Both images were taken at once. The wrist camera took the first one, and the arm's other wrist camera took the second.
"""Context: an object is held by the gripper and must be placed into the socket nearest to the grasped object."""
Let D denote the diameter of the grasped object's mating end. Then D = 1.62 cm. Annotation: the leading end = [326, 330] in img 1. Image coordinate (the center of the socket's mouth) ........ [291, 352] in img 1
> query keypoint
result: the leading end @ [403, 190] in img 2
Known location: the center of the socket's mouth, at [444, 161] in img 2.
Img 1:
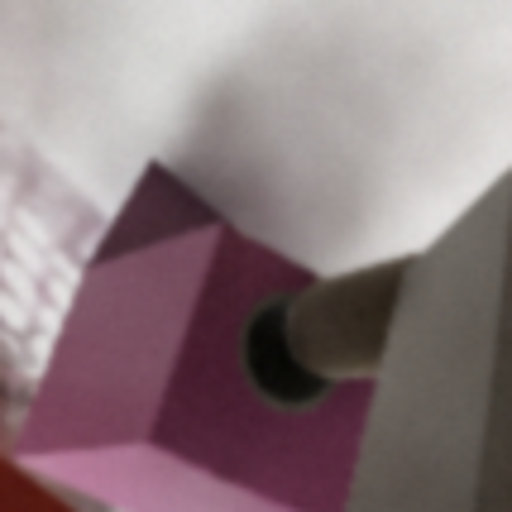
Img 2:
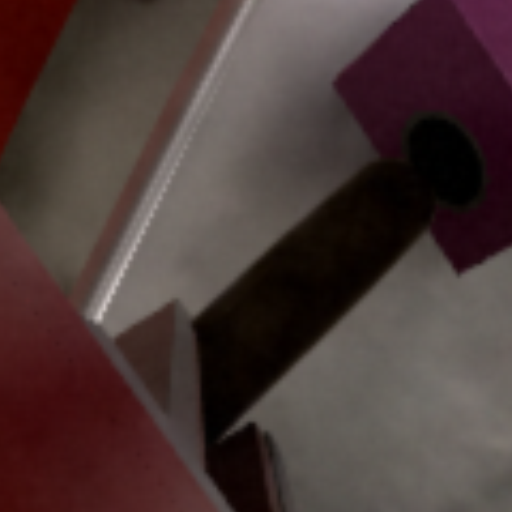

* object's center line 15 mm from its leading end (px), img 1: [366, 322]
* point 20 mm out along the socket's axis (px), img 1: [362, 337]
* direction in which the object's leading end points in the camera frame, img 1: [-0.40, 0.28, 0.87]
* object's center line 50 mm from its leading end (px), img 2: [233, 352]
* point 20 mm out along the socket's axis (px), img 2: [369, 206]
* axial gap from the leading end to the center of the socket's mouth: 10 mm
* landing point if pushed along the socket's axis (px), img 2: [439, 169]
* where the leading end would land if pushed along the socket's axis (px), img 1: [292, 338]

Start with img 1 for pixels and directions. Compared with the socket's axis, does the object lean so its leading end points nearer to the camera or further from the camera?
further

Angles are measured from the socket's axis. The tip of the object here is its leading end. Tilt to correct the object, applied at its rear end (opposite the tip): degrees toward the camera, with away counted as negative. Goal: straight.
-11°

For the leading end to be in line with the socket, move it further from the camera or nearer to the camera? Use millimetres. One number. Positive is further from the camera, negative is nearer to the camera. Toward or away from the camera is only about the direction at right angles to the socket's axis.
-1

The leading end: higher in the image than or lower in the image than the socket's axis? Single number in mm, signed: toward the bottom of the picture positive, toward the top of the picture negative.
-2

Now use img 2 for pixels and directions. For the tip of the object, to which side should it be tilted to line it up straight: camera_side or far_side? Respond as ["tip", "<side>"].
["tip", "camera_side"]

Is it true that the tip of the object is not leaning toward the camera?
Yes

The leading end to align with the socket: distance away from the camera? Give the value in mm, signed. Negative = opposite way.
-2

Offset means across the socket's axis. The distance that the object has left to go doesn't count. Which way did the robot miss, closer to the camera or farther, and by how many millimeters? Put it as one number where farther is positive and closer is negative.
+2 mm
